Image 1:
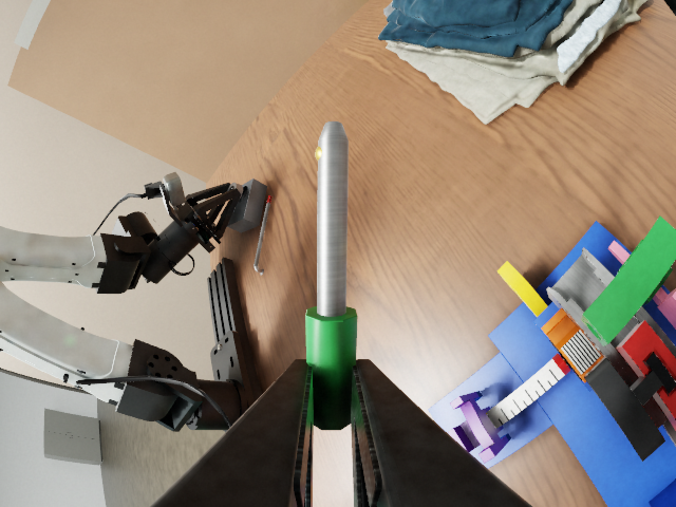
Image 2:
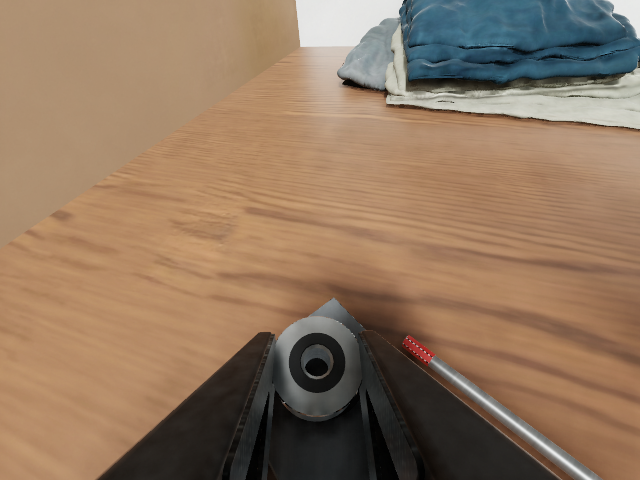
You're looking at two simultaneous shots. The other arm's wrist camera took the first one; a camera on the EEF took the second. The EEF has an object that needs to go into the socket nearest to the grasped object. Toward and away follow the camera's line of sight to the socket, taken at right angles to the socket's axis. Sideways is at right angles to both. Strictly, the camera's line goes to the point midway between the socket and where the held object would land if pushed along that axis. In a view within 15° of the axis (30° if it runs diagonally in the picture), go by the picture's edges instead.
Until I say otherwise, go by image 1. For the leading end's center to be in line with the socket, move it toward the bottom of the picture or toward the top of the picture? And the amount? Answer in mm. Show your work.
Leading end at (238, 193), socket at (242, 194)
Gap along the axis ≈ 6.5 mm
Pushed straight in, it lands at (241, 194)
Its miss has a component of 1.0 px toward the bottom of the picture
Scale that way ≈ 0.6 px/mm
Offset = 1.0 / 0.6 = 1.7 mm
So: 1.7 mm up
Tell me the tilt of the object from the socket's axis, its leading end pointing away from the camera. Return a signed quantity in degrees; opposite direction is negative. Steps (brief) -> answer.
If it were straight, the object would be seen about 67° from end-on
It's seen about 62° from end-on
Its tail end leans 67 - 62 = 5° nearer to the camera, so its leading end points further from the camera
So: 5
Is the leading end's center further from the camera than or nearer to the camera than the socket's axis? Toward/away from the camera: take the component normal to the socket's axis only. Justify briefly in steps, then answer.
Image 1: leading end at (238, 193), socket at (242, 194)
Image 2: leading end at (316, 371), socket at (324, 371)
Let g be the gap along the axis, d the offset away from image 1's camera, and s the offset downward in image 1
s ≈ 1.7 mm
In image 1 it looks 7.0 mm out along the axis: 0.92 g + 0.4 d = 7.0
In image 2 it looks -2.9 mm across the axis (right is positive): -1.0 d - 0.04 s = -2.9
Solving: g = 6.4 mm, d = 2.8 mm
So: Further
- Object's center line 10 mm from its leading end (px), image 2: (316, 364)
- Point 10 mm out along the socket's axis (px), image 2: (322, 361)
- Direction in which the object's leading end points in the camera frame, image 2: [-0.03, 0.62, 0.78]
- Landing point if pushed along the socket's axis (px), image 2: (317, 377)
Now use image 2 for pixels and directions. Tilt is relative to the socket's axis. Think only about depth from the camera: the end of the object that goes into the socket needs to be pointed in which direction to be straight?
Toward the camera
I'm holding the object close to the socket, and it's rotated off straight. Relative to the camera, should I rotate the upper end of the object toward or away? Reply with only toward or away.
away
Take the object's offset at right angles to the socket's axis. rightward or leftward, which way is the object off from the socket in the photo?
leftward
